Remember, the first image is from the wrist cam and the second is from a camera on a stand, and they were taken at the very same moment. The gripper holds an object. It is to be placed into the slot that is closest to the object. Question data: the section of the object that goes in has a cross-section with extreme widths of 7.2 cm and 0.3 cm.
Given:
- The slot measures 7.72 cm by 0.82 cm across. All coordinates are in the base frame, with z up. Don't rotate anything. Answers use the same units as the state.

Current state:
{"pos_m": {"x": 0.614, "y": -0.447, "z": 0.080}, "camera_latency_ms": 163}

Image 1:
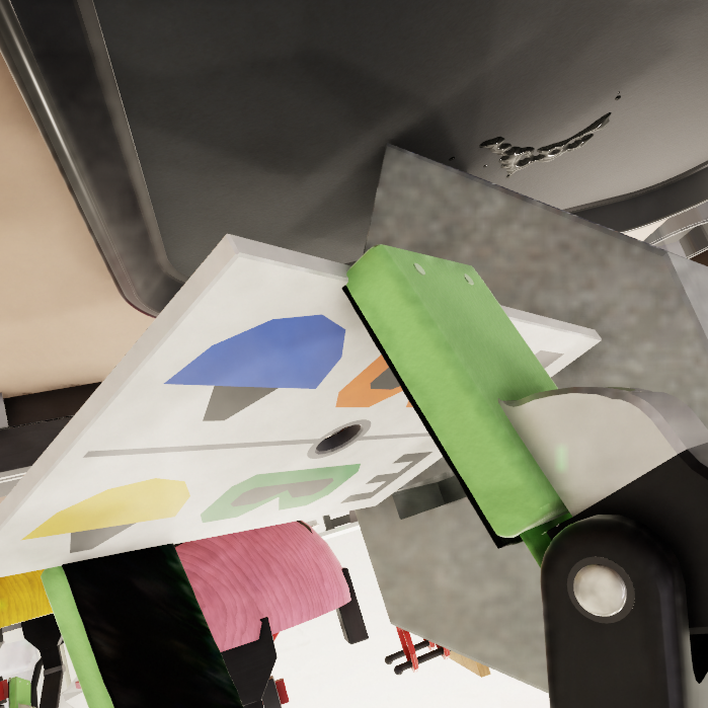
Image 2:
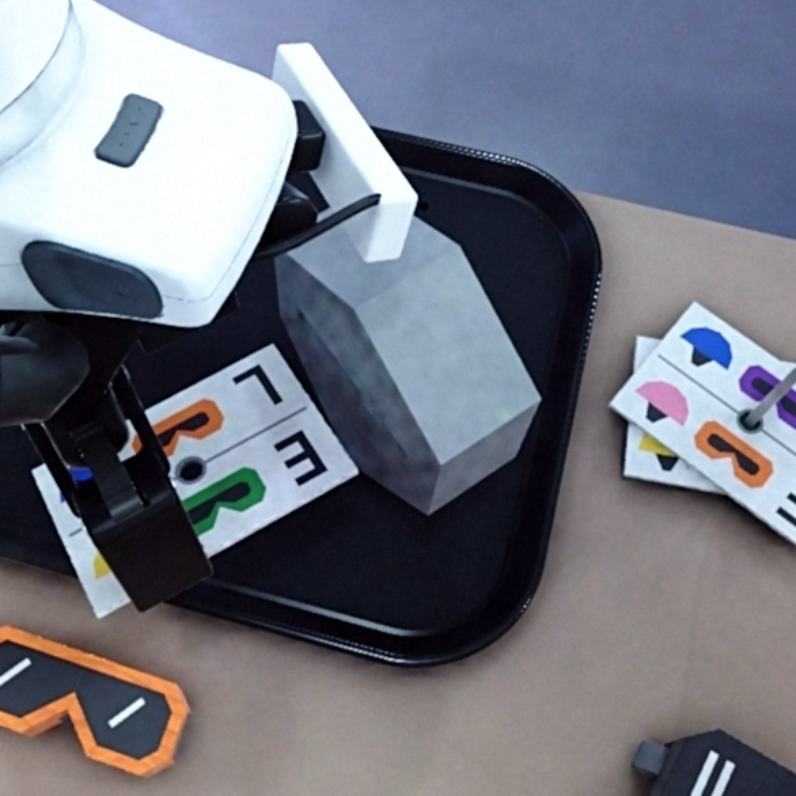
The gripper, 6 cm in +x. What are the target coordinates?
{"x": 0.674, "y": -0.447, "z": 0.080}
